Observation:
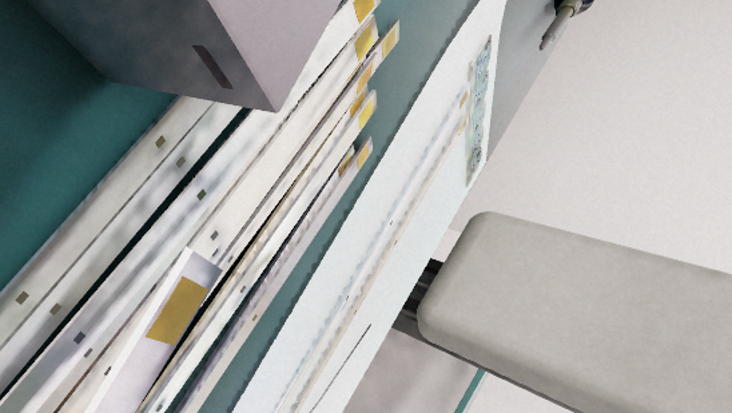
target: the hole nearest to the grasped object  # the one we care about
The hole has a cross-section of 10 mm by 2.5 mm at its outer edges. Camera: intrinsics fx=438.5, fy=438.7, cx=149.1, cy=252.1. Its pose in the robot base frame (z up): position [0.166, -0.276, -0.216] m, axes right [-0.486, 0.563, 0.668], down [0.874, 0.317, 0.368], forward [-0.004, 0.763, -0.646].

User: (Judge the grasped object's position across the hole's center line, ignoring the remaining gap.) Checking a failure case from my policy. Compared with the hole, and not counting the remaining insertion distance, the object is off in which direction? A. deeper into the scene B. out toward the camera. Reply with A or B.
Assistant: B

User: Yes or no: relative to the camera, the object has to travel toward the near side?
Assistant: No

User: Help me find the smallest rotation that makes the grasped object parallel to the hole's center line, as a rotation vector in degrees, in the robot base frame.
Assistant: [0, -3, 0]

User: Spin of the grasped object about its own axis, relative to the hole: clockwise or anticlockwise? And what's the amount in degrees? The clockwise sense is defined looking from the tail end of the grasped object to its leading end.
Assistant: 0°

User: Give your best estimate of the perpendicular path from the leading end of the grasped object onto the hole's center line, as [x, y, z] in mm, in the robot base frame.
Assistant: [0.0, -4.8, -11.8]

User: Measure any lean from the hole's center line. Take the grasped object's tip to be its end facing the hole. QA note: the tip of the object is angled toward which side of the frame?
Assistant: Right

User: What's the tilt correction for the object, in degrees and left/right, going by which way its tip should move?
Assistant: 2° left

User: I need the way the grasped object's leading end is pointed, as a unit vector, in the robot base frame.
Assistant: [-1.00, 0.00, 0.06]
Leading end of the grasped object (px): (205, 258)
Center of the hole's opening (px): (214, 68)
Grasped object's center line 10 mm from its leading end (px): (168, 320)
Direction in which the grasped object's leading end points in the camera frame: [0.52, -0.85, -0.03]
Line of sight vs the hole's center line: 66°
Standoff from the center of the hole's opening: 25.4 mm
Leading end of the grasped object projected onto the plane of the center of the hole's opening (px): (294, 98)
